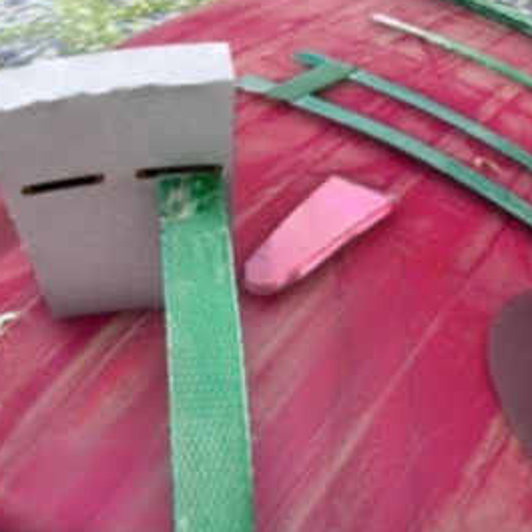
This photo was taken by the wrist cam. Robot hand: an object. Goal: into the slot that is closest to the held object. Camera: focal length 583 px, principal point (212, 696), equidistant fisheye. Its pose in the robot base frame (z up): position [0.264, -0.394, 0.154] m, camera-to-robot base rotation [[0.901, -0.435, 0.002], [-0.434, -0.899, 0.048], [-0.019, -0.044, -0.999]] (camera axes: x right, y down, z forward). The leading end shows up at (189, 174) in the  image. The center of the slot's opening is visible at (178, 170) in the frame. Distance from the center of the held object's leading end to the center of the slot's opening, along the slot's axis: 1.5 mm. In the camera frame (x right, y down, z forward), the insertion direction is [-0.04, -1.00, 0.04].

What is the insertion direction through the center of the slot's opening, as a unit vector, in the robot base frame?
[0.39, 0.92, 0.00]

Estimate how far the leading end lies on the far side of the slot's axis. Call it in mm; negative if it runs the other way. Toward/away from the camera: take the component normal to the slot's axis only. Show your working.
Leading end at (189, 174), slot at (178, 170)
Gap along the axis ≈ 1.5 mm
Pushed straight in, it lands at (189, 171)
Its miss has a component of 1.2 px further from the camera
Scale that way ≈ 2.85 px/mm
Offset = 1.2 / 2.85 = 0.4 mm
Final answer: 0.4

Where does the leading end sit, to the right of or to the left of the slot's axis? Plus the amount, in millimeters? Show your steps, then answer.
Leading end at (189, 174), slot at (178, 170)
Gap along the axis ≈ 1.5 mm
Pushed straight in, it lands at (189, 171)
Its miss has a component of 10.4 px to the right
Scale that way ≈ 4.04 px/mm
Offset = 10.4 / 4.04 = 2.6 mm
Final answer: 2.6 mm right

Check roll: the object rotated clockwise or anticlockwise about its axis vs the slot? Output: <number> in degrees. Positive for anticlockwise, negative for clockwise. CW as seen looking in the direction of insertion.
-1

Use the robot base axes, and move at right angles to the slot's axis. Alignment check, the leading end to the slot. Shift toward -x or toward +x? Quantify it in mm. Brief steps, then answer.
Move to the right ≈ -2.6 mm, along [0.92, -0.39, -0.03]
Move further from the camera ≈ -0.4 mm, along [-0.03, 0.01, -1.00]
x: -2.6 × 0.92 + -0.4 × -0.03 = -2.4 mm
Final answer: 2.4 mm -x

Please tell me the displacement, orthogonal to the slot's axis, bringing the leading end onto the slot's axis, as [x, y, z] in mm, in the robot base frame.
[-2.4, 1.0, 0.5]

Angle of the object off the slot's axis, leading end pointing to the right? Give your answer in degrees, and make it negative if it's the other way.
0

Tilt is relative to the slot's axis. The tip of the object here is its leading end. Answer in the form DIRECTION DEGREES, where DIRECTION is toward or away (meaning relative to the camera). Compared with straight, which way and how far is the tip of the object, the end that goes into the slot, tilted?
toward 7

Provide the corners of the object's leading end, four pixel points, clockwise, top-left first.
(159, 175), (219, 172), (219, 175), (159, 177)

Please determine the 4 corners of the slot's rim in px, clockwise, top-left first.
(142, 169), (214, 165), (214, 173), (144, 177)

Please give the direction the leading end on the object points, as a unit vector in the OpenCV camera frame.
[-0.05, -1.00, -0.08]

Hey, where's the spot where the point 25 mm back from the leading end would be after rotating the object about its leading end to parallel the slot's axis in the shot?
(192, 233)

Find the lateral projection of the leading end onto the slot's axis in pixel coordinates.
(179, 173)
